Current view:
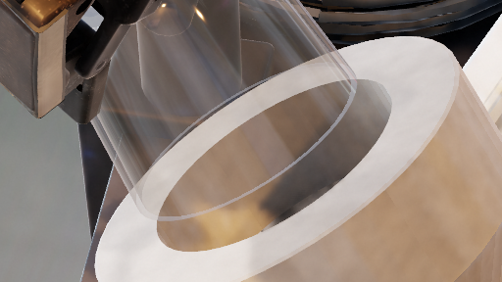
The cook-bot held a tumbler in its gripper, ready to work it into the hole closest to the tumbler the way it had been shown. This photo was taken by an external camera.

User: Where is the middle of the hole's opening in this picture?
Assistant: (272, 163)

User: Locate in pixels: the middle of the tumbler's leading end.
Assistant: (245, 139)

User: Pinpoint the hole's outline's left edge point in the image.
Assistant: (158, 237)

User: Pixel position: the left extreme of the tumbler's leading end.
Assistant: (137, 209)

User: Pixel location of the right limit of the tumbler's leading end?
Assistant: (353, 70)

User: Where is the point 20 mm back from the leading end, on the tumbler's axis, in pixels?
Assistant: (211, 87)

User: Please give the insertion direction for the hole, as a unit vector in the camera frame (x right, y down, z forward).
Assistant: [0.49, 0.77, 0.41]

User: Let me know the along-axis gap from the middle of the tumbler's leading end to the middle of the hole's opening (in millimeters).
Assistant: 3.7

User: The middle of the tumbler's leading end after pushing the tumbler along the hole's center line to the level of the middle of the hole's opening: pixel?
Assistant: (251, 149)

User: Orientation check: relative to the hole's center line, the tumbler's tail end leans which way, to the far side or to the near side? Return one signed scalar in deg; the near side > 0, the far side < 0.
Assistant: -1

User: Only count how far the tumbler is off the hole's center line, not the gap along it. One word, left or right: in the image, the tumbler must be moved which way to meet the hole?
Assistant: right

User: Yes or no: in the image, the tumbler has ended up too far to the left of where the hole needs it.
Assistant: Yes

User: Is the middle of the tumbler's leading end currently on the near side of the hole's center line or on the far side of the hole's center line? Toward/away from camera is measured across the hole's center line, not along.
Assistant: Far side

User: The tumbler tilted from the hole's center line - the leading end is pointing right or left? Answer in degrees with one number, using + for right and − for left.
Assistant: 0
